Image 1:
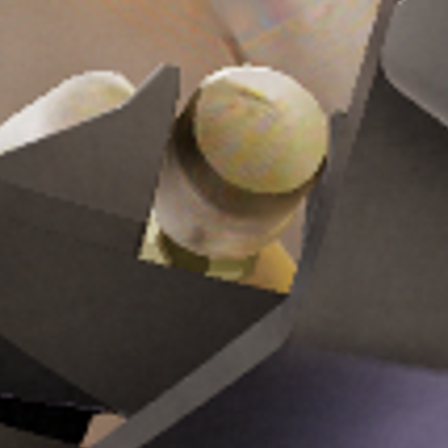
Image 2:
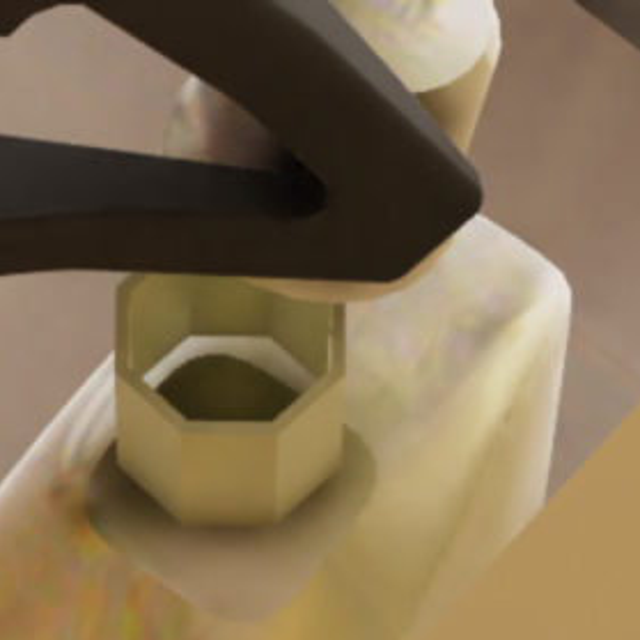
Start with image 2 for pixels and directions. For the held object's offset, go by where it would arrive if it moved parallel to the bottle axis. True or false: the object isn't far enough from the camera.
False
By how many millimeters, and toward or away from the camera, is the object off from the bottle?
8 mm away from the camera.
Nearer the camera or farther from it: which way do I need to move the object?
Nearer the camera.
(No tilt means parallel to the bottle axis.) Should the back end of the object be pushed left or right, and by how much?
Left, 11°
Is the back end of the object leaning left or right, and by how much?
Right, 11°
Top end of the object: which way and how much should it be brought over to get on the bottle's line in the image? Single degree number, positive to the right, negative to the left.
-11°
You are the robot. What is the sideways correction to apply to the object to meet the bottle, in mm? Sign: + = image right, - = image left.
-7 mm
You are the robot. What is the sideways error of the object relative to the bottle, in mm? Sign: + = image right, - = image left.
+7 mm
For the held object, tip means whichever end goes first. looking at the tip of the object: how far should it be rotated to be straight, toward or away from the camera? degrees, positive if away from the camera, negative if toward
+13°
